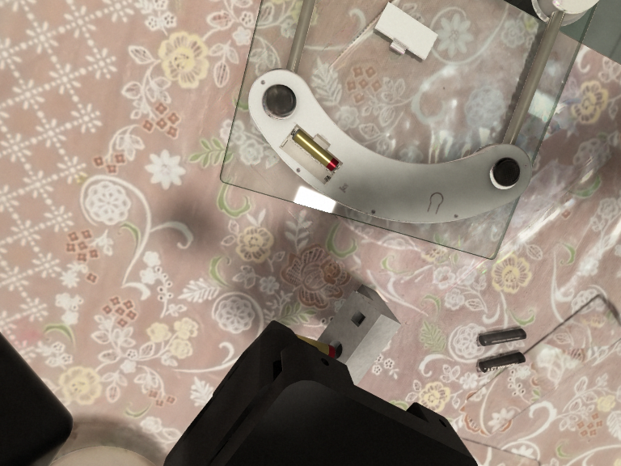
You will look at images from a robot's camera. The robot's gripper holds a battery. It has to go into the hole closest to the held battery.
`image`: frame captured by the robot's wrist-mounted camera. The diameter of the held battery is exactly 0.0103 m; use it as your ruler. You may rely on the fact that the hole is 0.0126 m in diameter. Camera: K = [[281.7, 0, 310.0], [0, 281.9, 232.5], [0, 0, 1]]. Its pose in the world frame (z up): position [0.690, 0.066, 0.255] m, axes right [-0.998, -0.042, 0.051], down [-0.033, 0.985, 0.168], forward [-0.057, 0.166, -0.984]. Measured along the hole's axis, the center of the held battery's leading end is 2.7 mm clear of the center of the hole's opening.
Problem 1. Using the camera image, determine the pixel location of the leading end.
[331, 353]
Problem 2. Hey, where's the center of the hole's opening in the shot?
[335, 349]
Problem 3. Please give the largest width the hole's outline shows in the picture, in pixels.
19
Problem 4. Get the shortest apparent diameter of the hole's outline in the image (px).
14
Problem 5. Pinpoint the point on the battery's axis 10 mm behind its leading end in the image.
[321, 350]
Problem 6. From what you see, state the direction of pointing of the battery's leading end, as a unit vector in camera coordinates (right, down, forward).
[0.73, 0.43, 0.53]
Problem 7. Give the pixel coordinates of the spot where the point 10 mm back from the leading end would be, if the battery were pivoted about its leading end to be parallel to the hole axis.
[323, 351]
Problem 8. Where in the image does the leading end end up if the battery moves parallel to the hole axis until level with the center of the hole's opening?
[334, 354]
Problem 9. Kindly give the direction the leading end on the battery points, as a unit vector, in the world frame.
[-0.78, 0.48, -0.41]
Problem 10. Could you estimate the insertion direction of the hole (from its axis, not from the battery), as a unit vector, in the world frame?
[-0.69, 0.51, -0.52]
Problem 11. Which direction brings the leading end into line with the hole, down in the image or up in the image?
Up
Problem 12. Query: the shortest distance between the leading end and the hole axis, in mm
3.1
